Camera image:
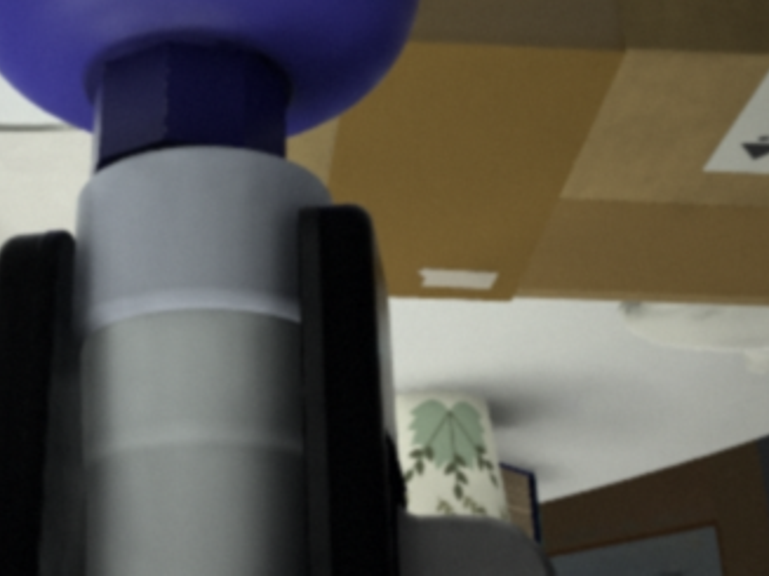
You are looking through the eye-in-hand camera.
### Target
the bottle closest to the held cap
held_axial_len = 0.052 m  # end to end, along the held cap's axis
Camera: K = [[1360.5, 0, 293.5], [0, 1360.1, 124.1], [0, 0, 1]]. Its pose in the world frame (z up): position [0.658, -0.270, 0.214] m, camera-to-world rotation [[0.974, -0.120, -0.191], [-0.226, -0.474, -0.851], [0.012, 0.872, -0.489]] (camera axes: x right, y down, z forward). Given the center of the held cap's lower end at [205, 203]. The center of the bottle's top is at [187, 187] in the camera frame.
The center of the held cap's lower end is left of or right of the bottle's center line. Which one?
right

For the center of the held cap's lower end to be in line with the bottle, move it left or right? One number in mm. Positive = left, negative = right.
1.9

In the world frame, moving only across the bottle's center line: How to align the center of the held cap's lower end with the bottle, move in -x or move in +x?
-x

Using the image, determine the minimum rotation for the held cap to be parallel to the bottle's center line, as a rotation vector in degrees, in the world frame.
[-1, 0, 0]

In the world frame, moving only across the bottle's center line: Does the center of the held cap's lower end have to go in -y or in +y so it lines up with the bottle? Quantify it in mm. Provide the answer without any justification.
0.1 mm +y

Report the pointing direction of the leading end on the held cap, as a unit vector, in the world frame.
[-0.01, 0.02, -1.00]
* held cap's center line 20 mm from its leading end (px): [204, 402]
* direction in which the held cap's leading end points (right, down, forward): [-0.02, -0.88, 0.47]
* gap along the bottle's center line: 1.9 mm
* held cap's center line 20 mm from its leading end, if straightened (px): [201, 401]
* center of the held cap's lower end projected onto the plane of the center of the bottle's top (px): [206, 185]
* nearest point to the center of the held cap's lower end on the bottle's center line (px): [186, 204]
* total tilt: 1°
